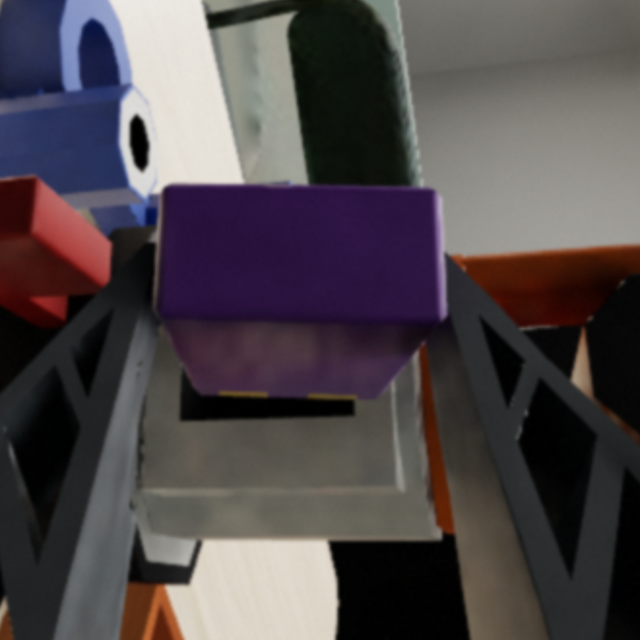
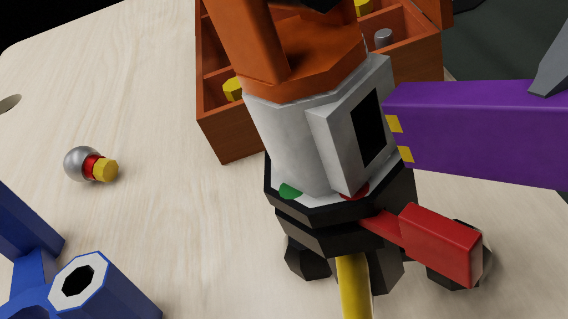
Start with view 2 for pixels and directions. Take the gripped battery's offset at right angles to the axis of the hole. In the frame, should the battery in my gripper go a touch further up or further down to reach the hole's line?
down
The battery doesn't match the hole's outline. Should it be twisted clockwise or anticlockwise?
anticlockwise
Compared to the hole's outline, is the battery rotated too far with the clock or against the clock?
with
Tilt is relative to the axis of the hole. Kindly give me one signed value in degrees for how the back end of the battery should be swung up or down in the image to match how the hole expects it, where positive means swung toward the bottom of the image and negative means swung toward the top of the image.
+11.1°
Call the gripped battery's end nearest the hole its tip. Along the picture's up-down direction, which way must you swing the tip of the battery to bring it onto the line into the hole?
Upward
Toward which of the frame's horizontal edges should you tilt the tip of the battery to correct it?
Toward the top edge
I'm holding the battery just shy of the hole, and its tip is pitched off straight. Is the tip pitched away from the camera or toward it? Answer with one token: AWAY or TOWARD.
AWAY
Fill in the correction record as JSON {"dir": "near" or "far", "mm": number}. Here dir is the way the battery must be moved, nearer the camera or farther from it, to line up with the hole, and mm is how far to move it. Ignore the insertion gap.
{"dir": "far", "mm": 4}
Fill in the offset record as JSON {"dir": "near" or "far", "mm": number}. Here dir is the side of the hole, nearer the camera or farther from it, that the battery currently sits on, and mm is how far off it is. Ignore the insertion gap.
{"dir": "near", "mm": 4}
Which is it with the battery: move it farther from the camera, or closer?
Move it farther from the camera, 4 mm.
